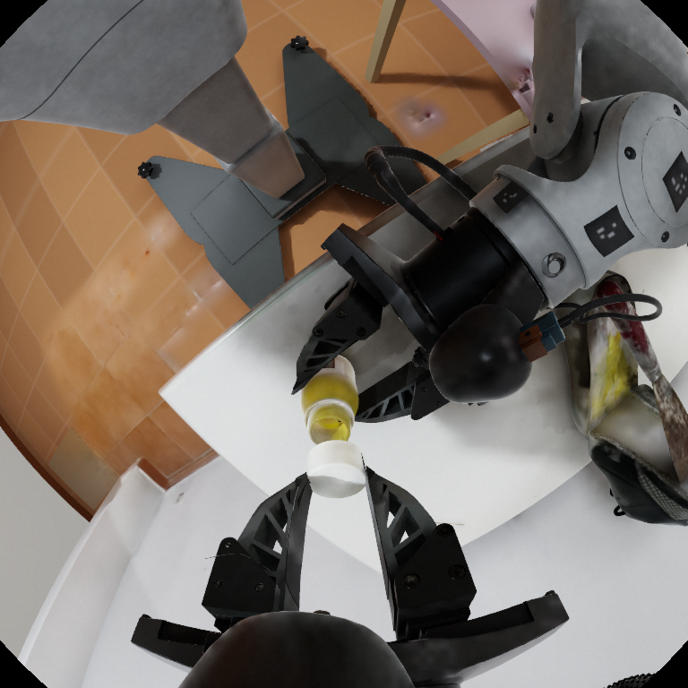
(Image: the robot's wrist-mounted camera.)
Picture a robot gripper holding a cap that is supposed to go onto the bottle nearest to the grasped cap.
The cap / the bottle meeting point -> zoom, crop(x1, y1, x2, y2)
crop(290, 390, 410, 510)
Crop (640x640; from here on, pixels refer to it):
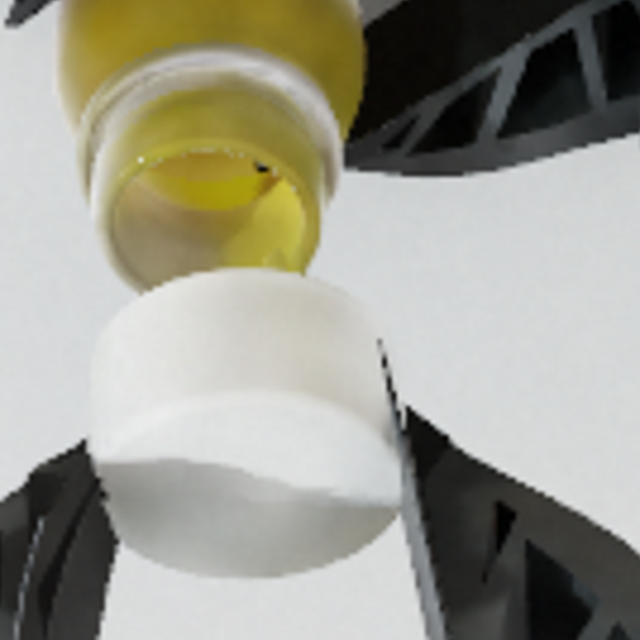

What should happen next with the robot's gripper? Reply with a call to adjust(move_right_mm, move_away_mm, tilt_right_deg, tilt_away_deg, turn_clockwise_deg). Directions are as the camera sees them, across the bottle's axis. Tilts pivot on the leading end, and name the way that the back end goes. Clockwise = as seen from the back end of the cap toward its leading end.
adjust(-2.9, 0.0, 0, -8, 0)

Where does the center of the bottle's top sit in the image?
[215, 238]

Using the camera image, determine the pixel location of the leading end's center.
[245, 370]

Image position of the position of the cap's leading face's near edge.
[244, 266]

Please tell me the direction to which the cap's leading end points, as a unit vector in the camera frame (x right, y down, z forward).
[-0.04, -0.48, 0.88]

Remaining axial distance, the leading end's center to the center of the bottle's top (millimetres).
23 mm

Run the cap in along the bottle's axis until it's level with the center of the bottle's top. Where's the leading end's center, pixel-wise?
[241, 238]
